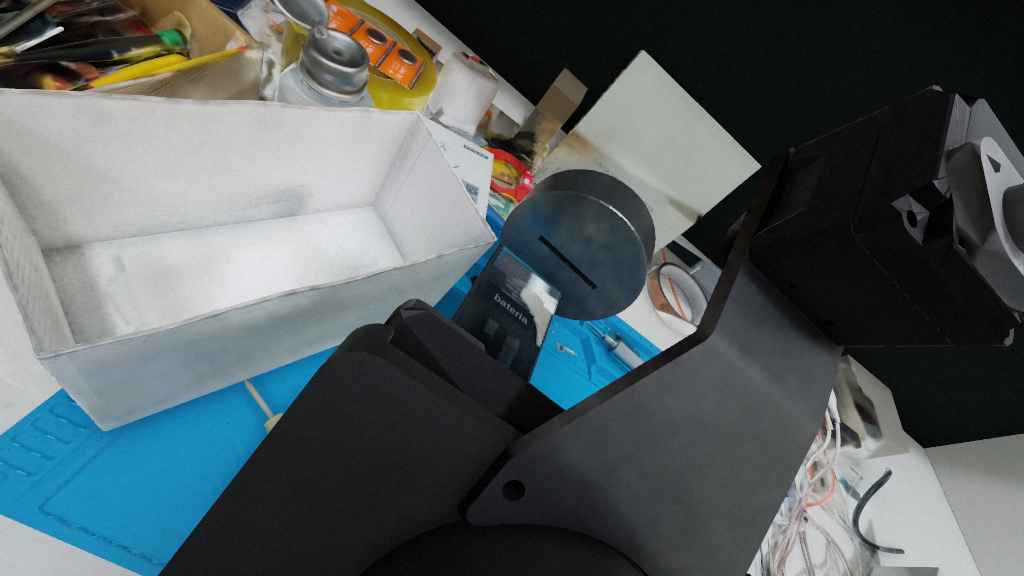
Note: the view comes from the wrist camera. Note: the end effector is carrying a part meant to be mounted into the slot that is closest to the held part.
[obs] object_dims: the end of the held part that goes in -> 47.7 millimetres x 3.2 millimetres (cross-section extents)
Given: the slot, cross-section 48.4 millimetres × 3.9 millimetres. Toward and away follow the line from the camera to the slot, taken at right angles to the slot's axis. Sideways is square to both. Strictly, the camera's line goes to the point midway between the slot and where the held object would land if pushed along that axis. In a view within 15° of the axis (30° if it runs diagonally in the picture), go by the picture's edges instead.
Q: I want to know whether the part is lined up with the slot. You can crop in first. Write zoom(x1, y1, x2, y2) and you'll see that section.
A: zoom(410, 160, 630, 380)
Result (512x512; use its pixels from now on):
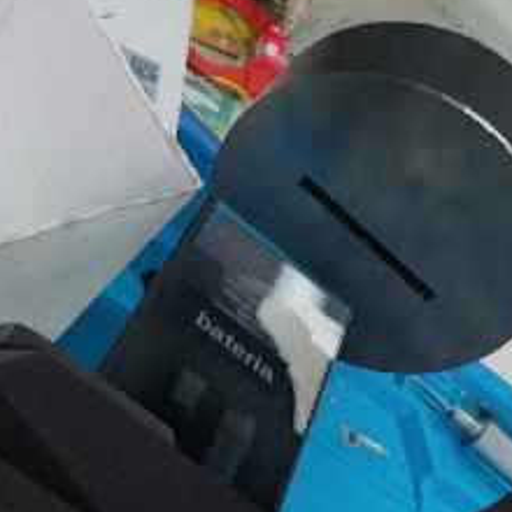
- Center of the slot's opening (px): (367, 239)
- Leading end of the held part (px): (281, 254)
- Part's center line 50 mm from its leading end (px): (215, 389)
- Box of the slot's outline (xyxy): [297, 174, 437, 302]
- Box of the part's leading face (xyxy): [208, 191, 352, 313]
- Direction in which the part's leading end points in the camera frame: [0.32, -0.61, 0.73]
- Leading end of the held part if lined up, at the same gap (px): (340, 287)
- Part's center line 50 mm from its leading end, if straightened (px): (195, 381)

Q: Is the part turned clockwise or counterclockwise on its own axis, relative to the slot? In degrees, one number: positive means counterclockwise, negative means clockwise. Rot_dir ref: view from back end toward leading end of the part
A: -1

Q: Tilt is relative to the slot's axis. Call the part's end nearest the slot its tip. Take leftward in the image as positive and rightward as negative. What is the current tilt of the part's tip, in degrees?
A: 5°

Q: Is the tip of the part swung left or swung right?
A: It's swung left.
